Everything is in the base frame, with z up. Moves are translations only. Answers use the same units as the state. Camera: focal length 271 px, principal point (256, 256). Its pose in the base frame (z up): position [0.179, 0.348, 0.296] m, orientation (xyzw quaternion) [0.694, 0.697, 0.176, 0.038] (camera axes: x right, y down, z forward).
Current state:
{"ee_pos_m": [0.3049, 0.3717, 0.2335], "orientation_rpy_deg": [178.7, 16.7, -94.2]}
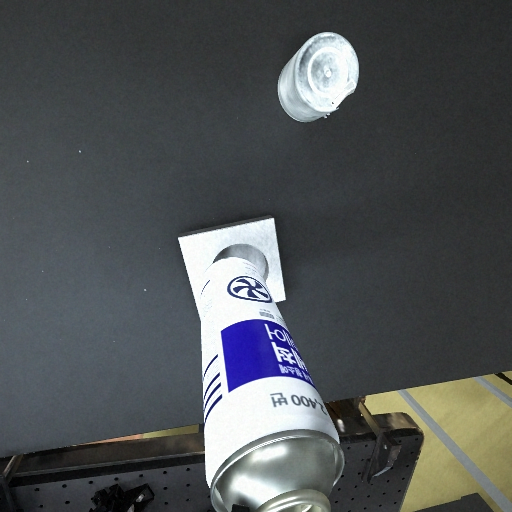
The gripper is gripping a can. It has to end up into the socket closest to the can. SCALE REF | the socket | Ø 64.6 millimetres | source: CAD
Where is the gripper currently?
[0.3049, 0.3717, 0.2335]

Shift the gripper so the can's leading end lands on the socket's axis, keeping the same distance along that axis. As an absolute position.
[0.3064, 0.3852, 0.2335]

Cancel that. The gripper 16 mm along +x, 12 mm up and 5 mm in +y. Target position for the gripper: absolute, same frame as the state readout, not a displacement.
[0.3209, 0.3767, 0.2455]
